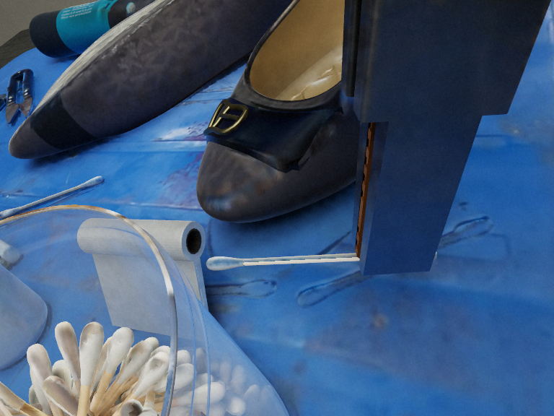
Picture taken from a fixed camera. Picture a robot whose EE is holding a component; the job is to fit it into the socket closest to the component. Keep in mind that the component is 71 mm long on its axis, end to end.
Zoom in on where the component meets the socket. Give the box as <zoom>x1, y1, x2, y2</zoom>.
<zoom>150, 170, 300, 320</zoom>
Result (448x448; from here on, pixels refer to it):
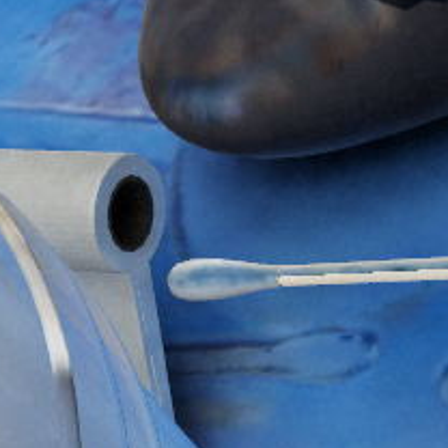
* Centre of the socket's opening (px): [131, 213]
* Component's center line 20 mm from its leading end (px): [322, 273]
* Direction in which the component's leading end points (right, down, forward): [-0.85, 0.11, 0.51]
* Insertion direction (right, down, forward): [-0.91, -0.01, 0.41]
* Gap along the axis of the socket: 3 mm
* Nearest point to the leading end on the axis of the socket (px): [151, 214]
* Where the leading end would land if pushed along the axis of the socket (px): [153, 279]
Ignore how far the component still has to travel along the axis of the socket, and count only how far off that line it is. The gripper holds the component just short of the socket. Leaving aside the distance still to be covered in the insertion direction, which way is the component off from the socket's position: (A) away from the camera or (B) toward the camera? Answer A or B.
A
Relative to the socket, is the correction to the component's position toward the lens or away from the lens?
Toward the lens
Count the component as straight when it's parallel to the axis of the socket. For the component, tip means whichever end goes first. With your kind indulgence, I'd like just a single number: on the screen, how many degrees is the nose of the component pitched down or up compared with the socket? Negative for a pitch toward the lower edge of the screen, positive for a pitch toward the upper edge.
-6°
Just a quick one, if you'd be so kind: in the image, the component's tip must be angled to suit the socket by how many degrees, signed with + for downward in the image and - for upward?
-6°
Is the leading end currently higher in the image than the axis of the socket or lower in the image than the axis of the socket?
Lower
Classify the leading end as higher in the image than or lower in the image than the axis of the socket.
Lower
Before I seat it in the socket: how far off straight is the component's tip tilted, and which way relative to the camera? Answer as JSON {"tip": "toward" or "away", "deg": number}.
{"tip": "away", "deg": 7}
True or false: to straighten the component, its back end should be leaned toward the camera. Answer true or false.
false
